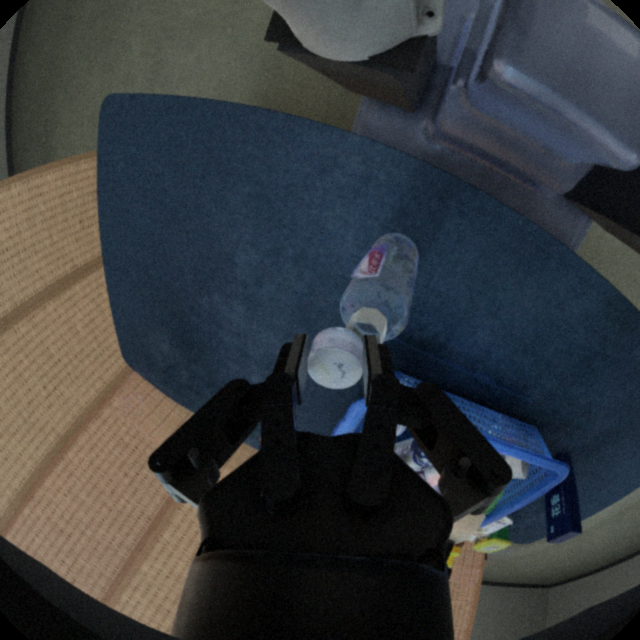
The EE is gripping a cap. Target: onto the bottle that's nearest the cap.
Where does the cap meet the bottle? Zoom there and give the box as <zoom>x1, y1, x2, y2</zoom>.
<zoom>260, 280, 390, 410</zoom>
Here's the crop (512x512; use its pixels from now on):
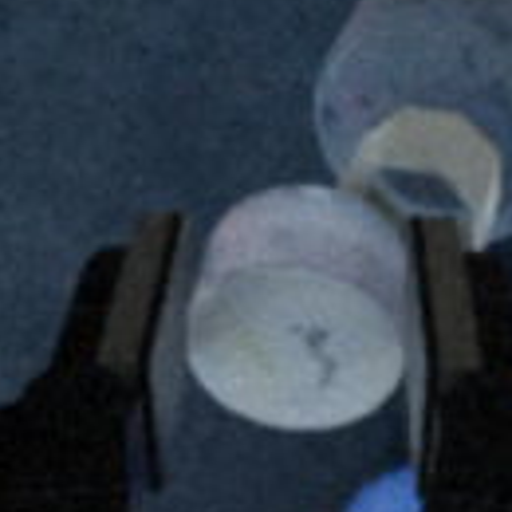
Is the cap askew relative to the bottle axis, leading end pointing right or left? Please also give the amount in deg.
10.3° left
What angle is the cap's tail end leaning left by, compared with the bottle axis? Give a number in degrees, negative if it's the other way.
-10.3
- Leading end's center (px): (308, 267)
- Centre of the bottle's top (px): (407, 226)
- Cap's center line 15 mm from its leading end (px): (297, 327)
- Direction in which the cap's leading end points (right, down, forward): [0.15, -0.52, 0.84]
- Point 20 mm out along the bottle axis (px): (378, 298)
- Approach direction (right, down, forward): [0.34, -0.52, 0.78]
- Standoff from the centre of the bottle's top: 17.4 mm
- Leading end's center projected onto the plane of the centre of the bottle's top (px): (337, 207)
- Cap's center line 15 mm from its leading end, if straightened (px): (278, 326)
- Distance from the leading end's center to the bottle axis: 12.5 mm
